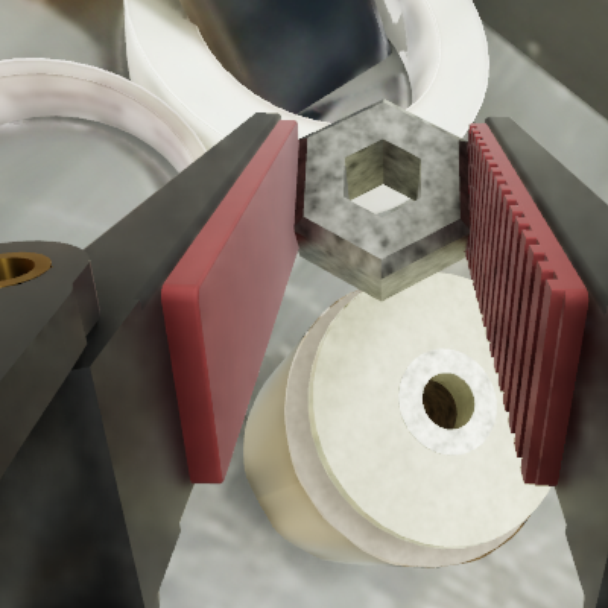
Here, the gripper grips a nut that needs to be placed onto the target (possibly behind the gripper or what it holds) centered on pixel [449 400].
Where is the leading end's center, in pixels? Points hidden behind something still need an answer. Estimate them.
[382, 219]
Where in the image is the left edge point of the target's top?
[312, 389]
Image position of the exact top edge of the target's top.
[445, 271]
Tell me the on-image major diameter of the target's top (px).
283 px
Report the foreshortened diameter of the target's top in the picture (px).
248 px
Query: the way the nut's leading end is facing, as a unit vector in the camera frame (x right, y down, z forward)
[-0.01, 0.31, 0.95]
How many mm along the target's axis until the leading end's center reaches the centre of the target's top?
36.3 mm
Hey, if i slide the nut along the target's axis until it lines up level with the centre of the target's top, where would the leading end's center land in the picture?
[332, 285]
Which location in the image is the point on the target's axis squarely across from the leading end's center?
[528, 364]
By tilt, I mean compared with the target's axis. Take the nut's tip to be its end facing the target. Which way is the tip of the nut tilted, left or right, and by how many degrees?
Right, 20 degrees
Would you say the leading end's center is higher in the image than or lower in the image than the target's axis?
higher
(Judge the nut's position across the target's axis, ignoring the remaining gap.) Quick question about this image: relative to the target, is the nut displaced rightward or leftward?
It's displaced leftward.
